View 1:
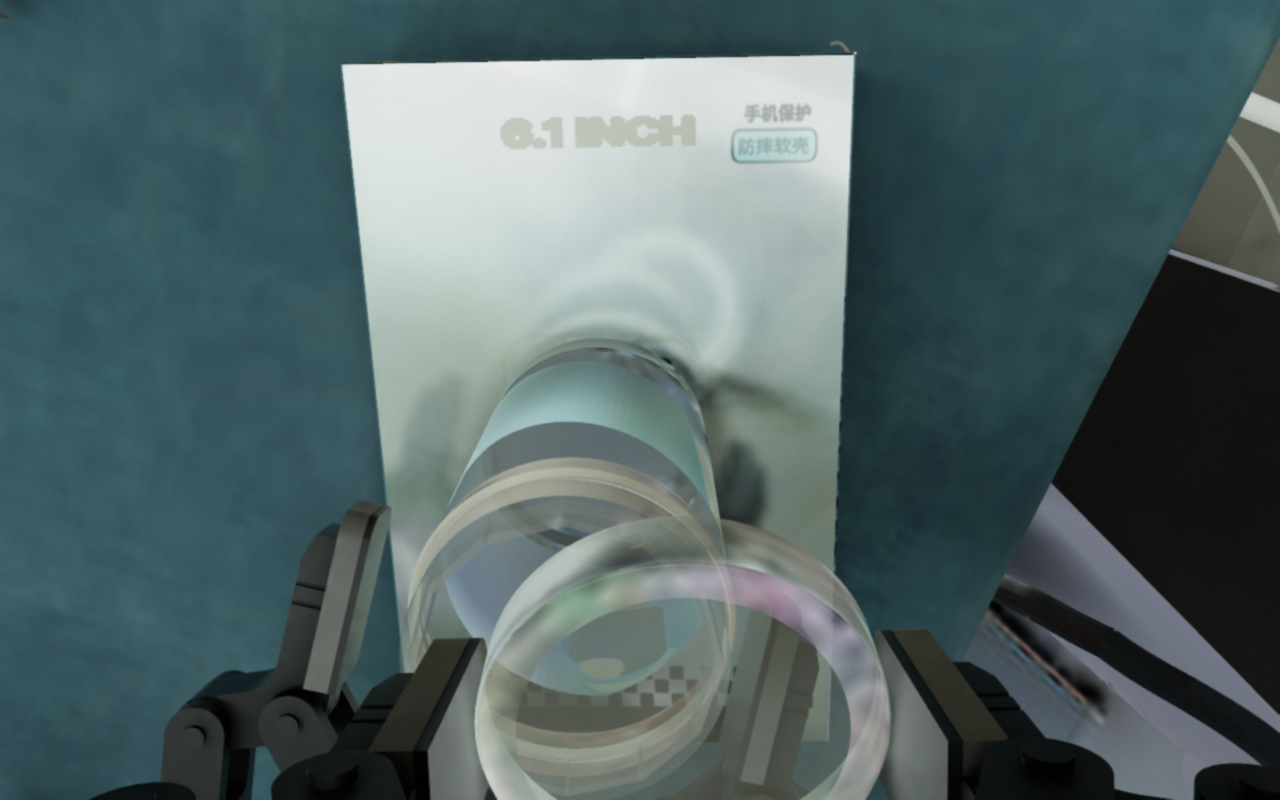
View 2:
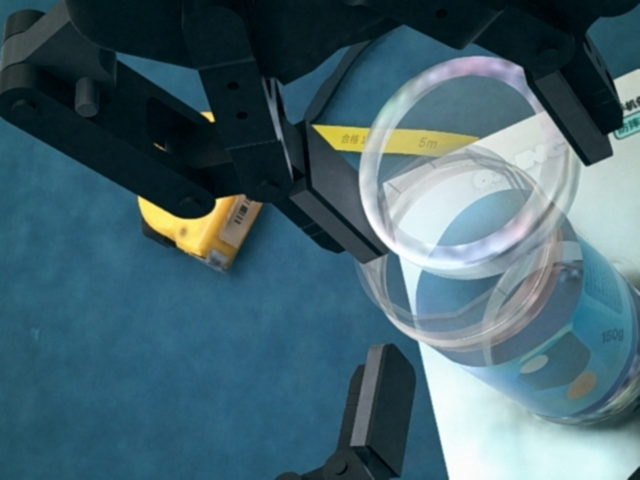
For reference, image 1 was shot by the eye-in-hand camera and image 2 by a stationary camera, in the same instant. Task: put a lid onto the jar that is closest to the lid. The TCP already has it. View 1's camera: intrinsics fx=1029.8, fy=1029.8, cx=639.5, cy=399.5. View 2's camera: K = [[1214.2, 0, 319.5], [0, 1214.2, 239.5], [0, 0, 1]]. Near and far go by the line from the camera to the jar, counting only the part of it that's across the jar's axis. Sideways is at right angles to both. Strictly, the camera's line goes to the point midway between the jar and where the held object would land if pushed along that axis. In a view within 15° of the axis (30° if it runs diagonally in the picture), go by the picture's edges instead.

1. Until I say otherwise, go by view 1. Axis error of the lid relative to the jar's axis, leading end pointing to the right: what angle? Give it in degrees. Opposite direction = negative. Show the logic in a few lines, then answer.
Leading end at (680, 686)
10 mm back along its center line: (683, 735)
If it were straight, that would be at (682, 729)
The difference has a component of 1.0 px to the right
At about 7.51 px/mm, that's 1.0 / 7.51 = 0.1 mm
Its rear end leans asin(0.1 / 10) = 1° that way, so its leading end points to the left
=> -1
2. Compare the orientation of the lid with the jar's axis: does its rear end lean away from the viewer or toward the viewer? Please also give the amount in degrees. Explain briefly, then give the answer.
If it were straight, the lid would be seen about 33° from end-on
It's seen about 39° from end-on
Its rear end leans 39 - 33 = 6° away from the viewer, so its leading end points toward the viewer
=> Away, 6°
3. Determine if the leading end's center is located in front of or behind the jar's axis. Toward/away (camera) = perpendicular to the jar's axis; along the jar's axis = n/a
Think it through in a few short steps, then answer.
View 1: leading end at (680, 686), jar at (564, 660)
View 2: leading end at (474, 173), jar at (438, 230)
Let g be the gap along the axis, d the offset away from view 1's camera, and s the offset to the right in view 1
s ≈ 17.5 mm
In view 1 it looks 1.5 mm out along the axis: 0.53 g + 0.84 d - 0.08 s = 1.5
In view 2 it looks 2.2 mm out along the axis: 0.55 g - 0.67 d - 0.49 s = 2.2
Solving: g = 13.5 mm, d = -5.0 mm
=> In front
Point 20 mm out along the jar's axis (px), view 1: (553, 739)
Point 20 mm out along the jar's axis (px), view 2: (404, 203)
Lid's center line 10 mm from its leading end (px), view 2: (459, 160)
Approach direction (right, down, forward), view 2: [0.51, 0.34, 0.79]
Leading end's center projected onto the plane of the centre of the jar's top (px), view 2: (495, 193)
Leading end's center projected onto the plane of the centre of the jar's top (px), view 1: (678, 637)
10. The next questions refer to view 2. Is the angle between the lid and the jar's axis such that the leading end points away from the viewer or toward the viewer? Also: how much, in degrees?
Away, 5°
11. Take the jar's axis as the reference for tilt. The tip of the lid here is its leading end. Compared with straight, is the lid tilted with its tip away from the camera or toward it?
It's tilted with its tip away from the camera.
